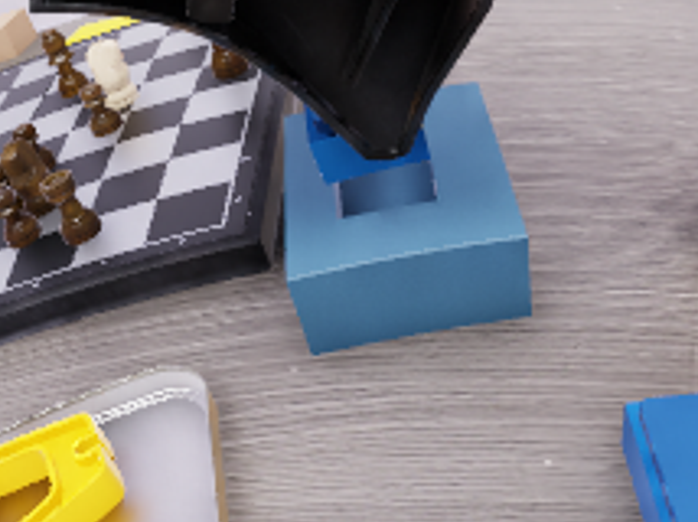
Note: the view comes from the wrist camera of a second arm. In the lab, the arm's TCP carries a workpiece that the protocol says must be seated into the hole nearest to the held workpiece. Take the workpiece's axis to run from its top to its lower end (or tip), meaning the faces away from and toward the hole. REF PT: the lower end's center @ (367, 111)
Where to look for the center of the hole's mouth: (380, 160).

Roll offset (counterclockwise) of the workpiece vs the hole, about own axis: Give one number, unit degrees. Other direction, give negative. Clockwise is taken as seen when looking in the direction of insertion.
0

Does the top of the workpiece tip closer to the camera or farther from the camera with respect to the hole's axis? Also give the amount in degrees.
closer, 10°

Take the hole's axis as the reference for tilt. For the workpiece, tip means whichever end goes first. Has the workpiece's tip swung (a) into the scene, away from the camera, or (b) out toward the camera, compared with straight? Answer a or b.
a

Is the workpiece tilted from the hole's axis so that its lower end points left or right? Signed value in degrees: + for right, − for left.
4

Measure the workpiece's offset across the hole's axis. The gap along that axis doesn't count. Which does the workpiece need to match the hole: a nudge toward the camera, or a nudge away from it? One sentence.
It needs a nudge away from the camera.

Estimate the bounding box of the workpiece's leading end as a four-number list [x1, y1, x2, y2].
[311, 48, 431, 185]

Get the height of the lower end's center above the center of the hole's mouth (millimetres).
29.2 mm

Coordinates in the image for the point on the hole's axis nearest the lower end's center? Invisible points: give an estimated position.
(367, 94)

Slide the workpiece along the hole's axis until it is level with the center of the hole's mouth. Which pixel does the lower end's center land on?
(381, 178)
